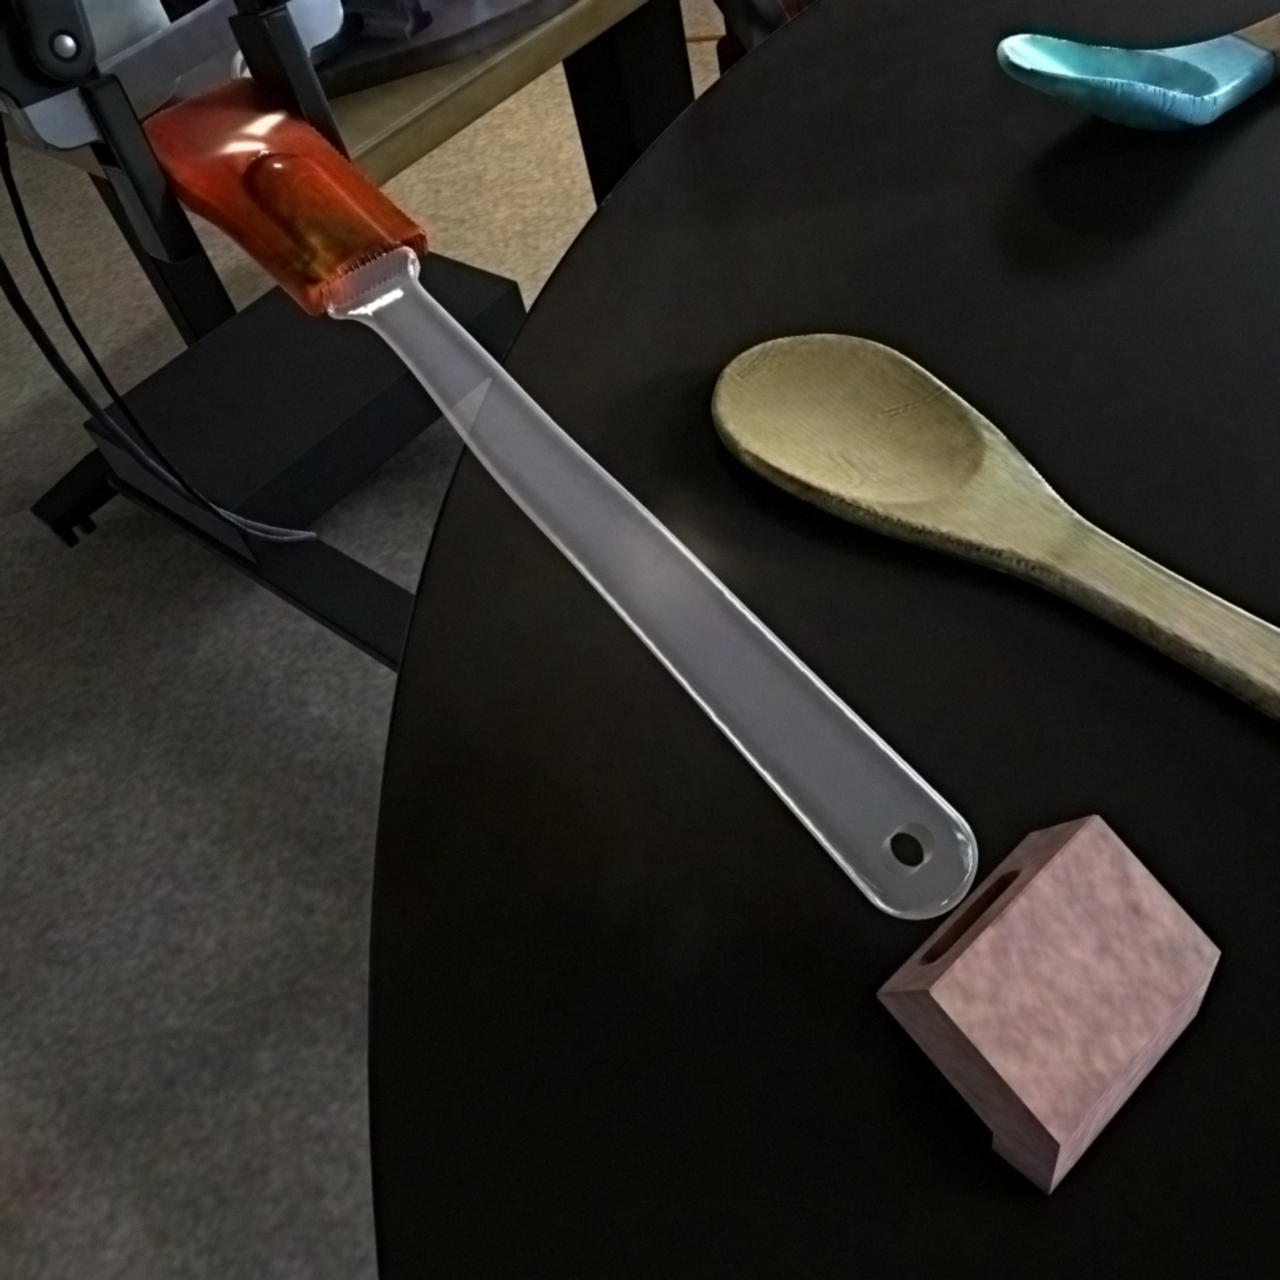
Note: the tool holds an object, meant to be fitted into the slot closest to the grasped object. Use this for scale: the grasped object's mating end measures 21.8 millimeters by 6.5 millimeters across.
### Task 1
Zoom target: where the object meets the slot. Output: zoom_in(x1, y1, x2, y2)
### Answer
zoom_in(550, 480, 1150, 1080)
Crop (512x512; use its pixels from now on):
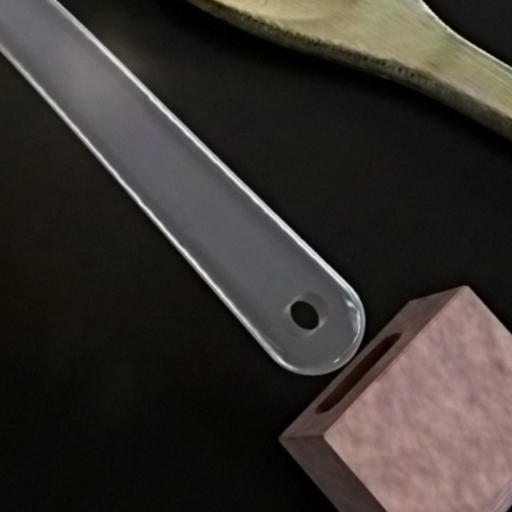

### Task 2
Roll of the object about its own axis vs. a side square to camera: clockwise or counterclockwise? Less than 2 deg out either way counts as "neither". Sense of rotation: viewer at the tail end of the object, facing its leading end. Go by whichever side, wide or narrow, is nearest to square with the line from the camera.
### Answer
Counterclockwise

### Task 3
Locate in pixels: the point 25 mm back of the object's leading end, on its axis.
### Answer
(259, 268)

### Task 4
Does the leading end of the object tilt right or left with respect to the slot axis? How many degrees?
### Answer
Right, 3.2 deg

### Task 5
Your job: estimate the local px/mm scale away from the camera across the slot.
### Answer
1.3

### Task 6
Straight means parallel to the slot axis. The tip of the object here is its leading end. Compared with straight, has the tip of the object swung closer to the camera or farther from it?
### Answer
closer

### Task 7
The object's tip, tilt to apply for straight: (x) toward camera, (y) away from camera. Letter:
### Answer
y

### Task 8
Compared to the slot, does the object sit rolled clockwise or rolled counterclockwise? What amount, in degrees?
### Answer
Clockwise, 3.1 deg

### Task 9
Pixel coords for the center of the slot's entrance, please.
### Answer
(358, 372)

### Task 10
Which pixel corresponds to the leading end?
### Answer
(349, 360)

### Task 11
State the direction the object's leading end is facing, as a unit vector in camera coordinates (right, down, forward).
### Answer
[0.66, 0.70, -0.28]

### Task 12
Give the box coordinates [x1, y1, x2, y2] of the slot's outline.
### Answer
[314, 332, 401, 414]

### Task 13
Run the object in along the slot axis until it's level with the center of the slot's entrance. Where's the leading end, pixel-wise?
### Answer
(358, 372)

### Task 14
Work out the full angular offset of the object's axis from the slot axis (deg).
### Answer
10.6 deg
